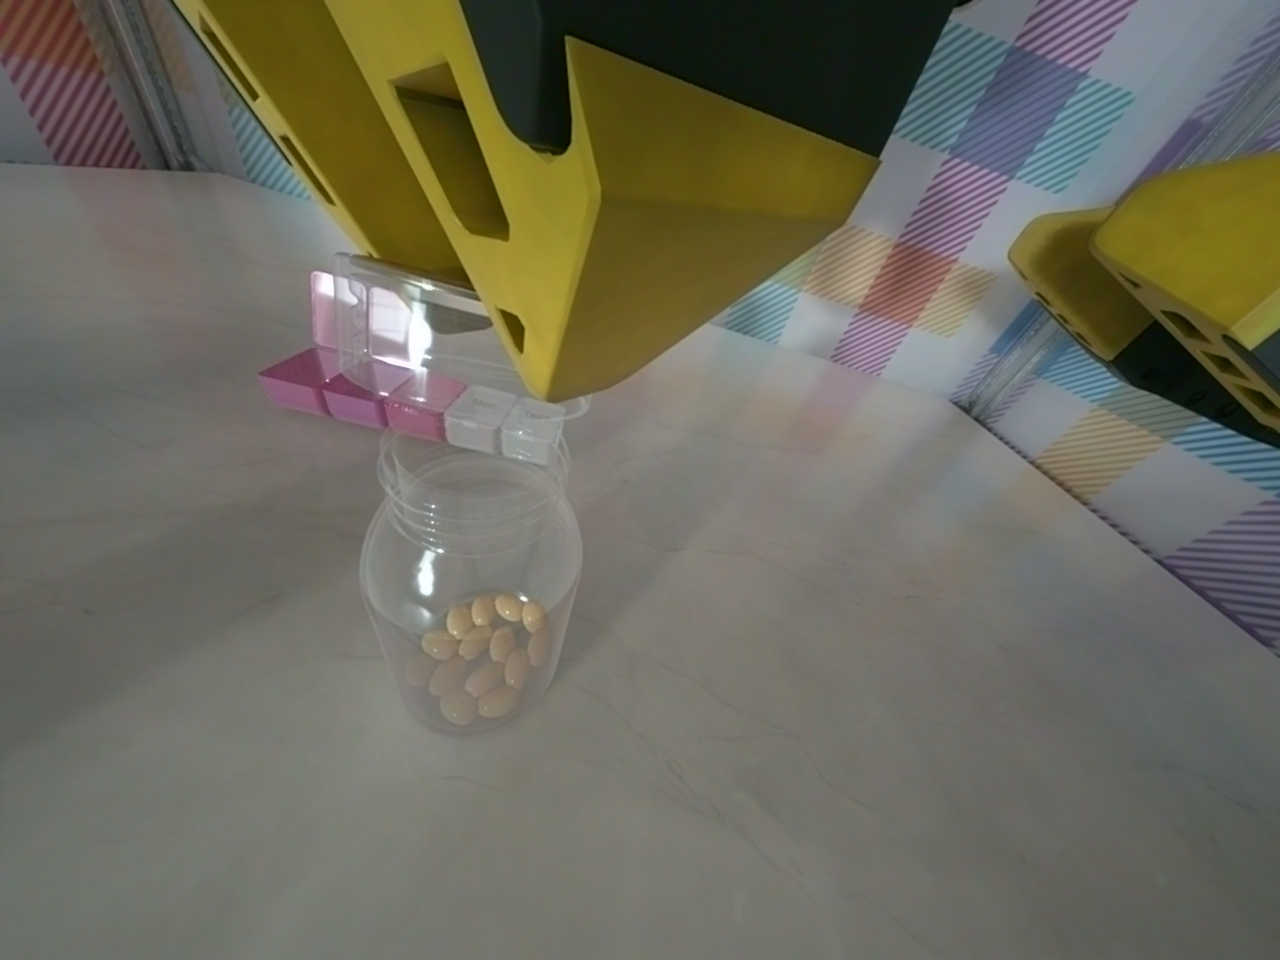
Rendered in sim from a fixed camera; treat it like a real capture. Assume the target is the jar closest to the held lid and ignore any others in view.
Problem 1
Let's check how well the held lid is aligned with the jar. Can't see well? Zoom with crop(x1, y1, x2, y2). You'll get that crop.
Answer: crop(280, 210, 690, 620)
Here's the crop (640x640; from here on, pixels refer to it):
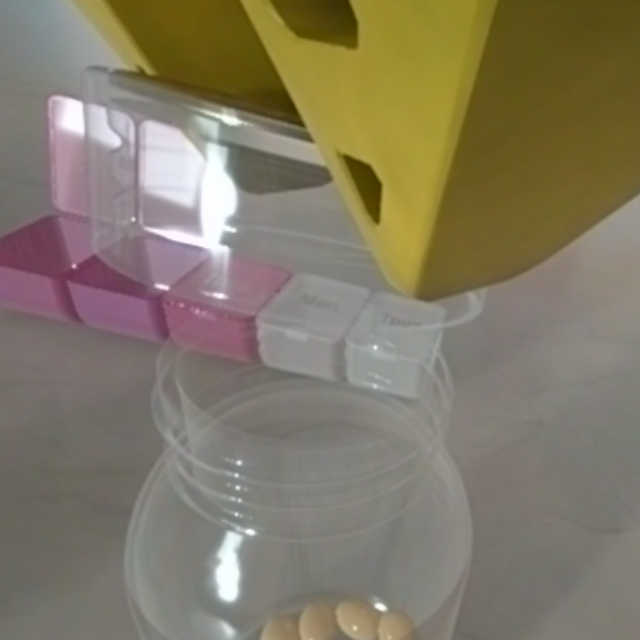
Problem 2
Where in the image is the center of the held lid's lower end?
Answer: (312, 269)
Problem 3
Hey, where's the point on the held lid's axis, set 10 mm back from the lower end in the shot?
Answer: (320, 176)
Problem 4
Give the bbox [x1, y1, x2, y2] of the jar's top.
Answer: [154, 291, 448, 451]
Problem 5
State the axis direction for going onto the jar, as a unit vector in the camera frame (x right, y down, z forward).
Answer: [-0.25, 0.75, 0.61]
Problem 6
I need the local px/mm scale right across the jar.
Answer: 8.7
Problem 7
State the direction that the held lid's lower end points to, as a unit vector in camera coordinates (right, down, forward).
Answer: [-0.25, 0.88, 0.39]
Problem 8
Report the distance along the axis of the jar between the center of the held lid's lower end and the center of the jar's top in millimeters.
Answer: 12.3 mm
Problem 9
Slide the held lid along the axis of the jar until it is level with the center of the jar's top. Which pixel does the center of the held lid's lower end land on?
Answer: (313, 358)
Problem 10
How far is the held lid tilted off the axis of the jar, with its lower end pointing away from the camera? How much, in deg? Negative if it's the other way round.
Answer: -14
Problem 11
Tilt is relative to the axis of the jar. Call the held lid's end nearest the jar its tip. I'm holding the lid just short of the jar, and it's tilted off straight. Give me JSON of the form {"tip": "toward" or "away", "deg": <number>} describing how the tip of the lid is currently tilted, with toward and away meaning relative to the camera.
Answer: {"tip": "toward", "deg": 14}
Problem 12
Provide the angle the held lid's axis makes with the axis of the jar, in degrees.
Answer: 15°
